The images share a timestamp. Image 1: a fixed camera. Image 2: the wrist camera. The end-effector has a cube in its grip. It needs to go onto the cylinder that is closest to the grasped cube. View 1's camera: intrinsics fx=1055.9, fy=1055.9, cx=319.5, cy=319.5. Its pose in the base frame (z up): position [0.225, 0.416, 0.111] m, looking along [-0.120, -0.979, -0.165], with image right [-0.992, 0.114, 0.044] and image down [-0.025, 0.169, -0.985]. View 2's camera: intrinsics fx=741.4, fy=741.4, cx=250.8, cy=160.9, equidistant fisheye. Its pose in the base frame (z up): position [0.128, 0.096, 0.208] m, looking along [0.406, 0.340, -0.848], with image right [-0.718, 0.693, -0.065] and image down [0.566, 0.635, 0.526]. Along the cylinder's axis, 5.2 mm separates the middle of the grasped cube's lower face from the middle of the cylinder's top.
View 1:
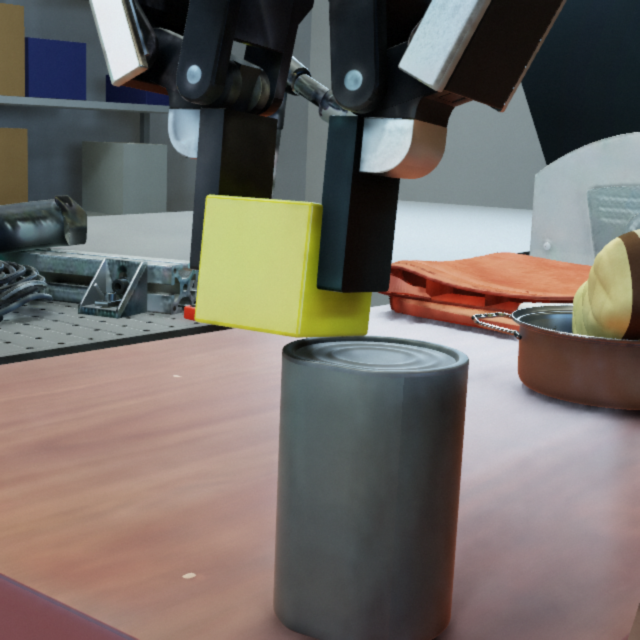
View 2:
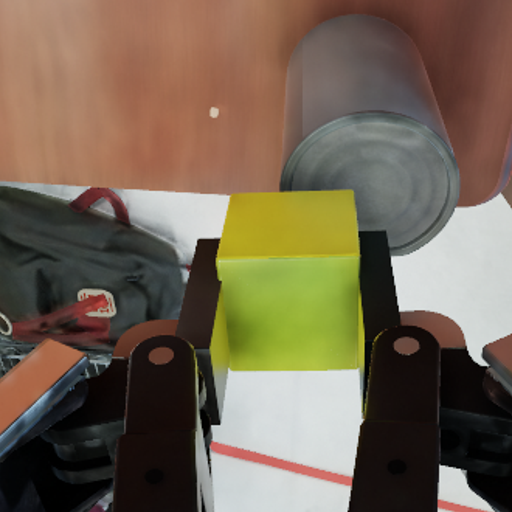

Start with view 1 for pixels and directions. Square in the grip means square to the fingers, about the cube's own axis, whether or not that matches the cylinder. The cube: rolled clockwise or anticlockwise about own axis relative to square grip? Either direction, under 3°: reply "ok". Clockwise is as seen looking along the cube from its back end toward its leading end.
ok
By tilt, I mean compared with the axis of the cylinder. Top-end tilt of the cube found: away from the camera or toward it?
The top end is tilted 6° away from the camera.
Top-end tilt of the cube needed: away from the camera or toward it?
The top end needs tilting 6° toward the camera.
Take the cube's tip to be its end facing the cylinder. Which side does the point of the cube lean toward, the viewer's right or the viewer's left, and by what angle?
The viewer's left, 3°
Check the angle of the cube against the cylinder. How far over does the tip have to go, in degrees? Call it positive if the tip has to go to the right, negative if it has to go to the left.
+3°
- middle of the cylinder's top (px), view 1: [375, 355]
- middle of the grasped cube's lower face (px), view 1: [282, 329]
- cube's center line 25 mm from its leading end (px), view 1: [293, 220]
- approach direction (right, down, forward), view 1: [-0.04, 0.99, 0.17]
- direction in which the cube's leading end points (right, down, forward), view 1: [-0.10, 0.99, 0.07]
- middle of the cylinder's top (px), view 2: [370, 191]
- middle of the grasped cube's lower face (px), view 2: [294, 245]
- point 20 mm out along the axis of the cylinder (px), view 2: [376, 243]
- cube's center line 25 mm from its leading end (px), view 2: [291, 307]
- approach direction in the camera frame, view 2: [0.07, -0.53, 0.85]
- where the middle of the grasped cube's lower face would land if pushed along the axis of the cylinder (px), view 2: [295, 232]
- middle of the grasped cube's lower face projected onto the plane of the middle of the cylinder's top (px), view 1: [281, 351]
